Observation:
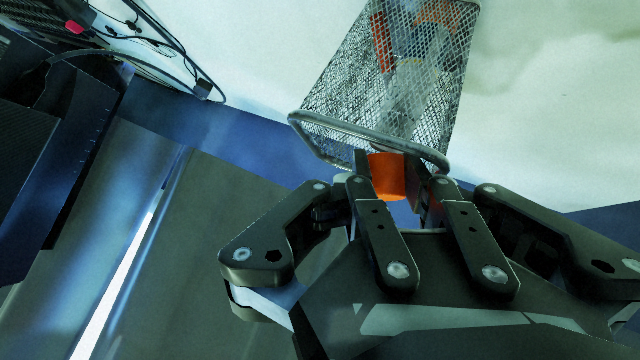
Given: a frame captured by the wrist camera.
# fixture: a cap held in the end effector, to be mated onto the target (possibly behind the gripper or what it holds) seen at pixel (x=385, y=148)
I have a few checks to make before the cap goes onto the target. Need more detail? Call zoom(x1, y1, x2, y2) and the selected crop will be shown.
zoom(320, 110, 420, 210)
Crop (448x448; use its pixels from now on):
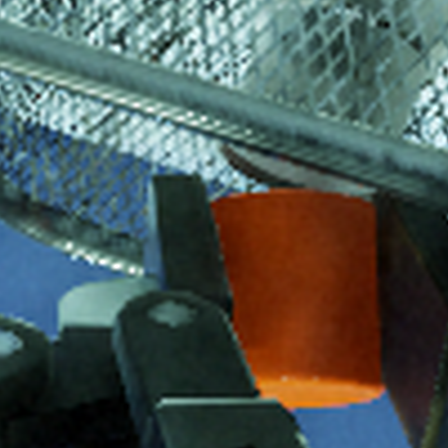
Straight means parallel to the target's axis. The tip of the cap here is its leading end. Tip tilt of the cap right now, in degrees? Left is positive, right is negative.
+22.0°
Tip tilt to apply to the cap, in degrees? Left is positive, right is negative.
-22.0°
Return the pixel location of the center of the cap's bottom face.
(278, 218)
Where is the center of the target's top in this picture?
(294, 174)
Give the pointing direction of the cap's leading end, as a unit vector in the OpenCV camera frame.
[0.02, -0.98, 0.21]
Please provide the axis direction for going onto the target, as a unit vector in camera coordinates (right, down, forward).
[0.39, -0.92, 0.11]
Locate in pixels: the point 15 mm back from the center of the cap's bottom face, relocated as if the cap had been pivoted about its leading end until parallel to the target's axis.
(238, 316)
